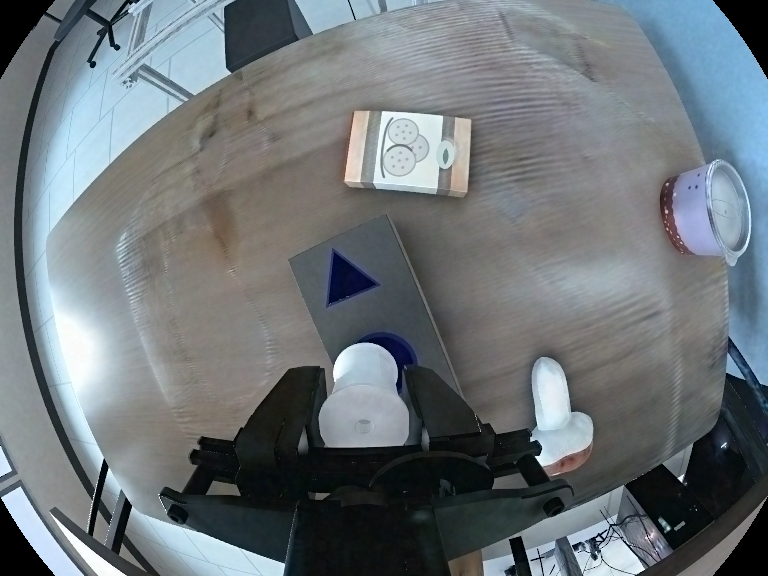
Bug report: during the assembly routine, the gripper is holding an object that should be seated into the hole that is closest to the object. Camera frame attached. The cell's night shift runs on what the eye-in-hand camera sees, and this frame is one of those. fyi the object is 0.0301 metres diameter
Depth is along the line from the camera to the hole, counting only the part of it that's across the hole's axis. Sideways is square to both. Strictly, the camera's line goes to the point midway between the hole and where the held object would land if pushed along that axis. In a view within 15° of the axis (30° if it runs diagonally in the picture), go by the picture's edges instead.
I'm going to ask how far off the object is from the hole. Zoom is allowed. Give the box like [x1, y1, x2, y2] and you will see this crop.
[290, 310, 440, 460]
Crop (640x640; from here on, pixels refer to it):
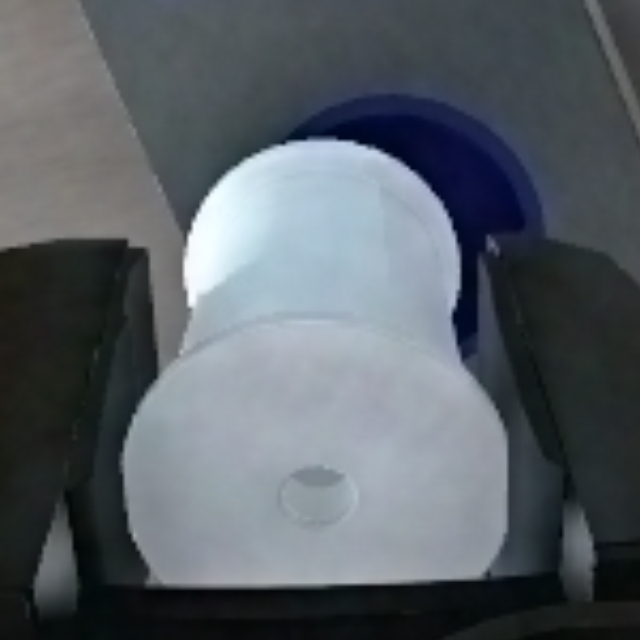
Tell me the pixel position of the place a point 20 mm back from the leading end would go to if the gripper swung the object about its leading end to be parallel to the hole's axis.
(285, 341)
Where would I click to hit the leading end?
(322, 268)
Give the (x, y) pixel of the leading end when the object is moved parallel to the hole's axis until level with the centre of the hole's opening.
(340, 232)
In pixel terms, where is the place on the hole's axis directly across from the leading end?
(382, 274)
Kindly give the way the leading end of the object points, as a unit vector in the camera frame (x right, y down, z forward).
[-0.05, -0.09, 0.99]
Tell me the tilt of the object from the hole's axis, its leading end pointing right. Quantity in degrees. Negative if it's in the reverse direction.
-9
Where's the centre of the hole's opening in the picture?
(395, 238)
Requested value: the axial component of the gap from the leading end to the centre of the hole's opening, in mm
11.9 mm
